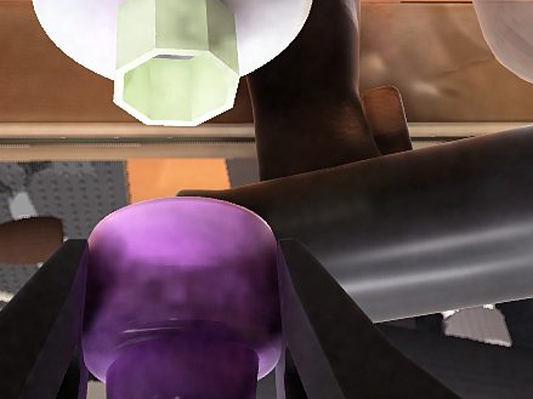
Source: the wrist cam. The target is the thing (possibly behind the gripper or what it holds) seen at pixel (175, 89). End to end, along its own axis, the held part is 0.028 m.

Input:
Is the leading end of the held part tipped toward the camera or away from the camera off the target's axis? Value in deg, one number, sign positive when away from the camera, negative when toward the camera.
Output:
1
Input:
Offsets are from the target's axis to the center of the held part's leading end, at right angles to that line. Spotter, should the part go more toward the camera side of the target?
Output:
No
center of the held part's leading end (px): (182,243)
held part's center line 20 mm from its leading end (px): (183,377)
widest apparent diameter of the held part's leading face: 189 px
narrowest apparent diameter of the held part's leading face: 94 px
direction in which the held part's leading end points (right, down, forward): [-0.04, -0.78, 0.62]
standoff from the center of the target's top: 31.0 mm
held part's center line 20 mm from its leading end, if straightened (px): (185,378)
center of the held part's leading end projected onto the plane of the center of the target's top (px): (178,79)
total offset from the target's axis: 2.8 mm
